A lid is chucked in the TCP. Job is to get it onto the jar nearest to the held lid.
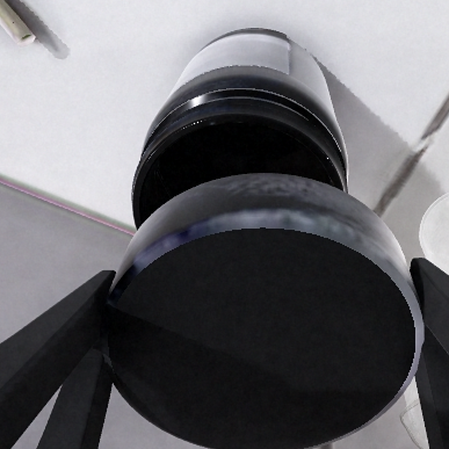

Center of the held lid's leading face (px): [264, 298]
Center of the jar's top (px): [239, 215]
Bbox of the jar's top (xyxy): [131, 114, 346, 299]
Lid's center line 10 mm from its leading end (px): [263, 330]
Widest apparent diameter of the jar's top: 215 px
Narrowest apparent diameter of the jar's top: 185 px
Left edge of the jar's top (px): [130, 206]
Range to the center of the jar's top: 14.6 cm
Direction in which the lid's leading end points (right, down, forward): [-0.02, -0.47, 0.88]
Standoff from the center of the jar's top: 28 mm
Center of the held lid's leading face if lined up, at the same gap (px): [230, 280]
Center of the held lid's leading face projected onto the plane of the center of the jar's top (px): [267, 231]
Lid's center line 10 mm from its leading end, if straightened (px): [263, 329]
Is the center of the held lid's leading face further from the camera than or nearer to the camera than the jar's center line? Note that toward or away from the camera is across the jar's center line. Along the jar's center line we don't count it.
Further
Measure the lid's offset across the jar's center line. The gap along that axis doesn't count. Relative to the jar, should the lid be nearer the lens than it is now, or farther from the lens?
Nearer
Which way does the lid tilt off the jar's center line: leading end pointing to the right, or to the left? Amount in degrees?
0 deg
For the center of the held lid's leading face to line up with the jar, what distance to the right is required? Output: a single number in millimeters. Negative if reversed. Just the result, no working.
-8
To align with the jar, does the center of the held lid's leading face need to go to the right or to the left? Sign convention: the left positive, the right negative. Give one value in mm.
8
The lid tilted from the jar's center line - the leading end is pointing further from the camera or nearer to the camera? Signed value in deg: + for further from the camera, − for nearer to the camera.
-2
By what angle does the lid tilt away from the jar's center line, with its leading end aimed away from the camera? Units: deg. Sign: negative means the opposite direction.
-2
